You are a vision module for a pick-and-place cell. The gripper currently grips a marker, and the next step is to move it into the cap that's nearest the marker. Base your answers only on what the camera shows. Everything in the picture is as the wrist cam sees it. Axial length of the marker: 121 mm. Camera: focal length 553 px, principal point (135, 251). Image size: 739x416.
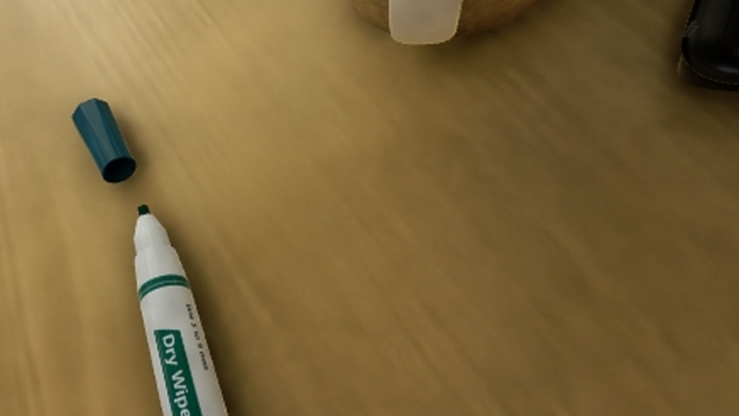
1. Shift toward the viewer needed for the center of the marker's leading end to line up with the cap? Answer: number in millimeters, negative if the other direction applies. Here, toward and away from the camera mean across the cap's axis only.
2.9

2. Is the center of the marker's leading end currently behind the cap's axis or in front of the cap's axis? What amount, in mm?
Behind, 2.9 mm

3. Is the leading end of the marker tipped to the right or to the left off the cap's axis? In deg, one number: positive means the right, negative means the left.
10.5

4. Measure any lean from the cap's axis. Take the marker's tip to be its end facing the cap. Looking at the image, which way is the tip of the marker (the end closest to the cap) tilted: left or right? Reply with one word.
right

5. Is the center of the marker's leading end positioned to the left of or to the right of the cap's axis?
Right

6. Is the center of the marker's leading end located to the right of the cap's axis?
Yes

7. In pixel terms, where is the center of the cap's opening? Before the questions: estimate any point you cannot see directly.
(119, 170)

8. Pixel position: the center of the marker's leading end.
(143, 205)

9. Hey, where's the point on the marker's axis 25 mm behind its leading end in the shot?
(156, 259)

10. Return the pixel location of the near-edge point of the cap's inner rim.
(114, 160)

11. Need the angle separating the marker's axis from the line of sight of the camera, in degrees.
52.0 degrees

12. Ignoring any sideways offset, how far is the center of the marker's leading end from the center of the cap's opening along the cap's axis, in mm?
18.2 mm

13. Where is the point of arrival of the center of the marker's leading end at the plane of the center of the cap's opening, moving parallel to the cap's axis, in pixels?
(125, 172)
